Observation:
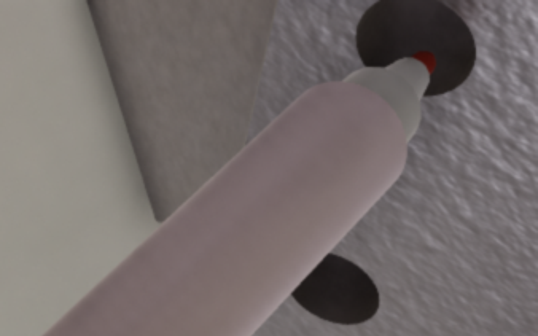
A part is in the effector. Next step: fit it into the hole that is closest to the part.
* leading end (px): (430, 55)
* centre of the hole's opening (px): (414, 46)
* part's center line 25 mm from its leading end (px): (340, 145)
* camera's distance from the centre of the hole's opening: 19.2 cm
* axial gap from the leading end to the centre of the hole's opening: 3.1 mm
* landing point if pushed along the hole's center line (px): (439, 41)
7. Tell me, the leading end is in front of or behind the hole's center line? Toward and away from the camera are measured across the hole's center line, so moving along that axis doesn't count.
in front
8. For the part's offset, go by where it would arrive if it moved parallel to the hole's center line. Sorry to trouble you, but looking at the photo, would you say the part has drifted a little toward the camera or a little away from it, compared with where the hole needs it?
toward
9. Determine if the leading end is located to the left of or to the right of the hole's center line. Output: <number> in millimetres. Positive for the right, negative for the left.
2.3
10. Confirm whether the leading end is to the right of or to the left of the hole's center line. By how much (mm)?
right, 2.3 mm
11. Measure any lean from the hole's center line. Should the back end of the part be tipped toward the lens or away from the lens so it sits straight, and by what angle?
Away from the lens, 8°
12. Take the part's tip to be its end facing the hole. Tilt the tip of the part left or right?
Left
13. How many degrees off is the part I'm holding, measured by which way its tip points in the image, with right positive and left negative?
8°
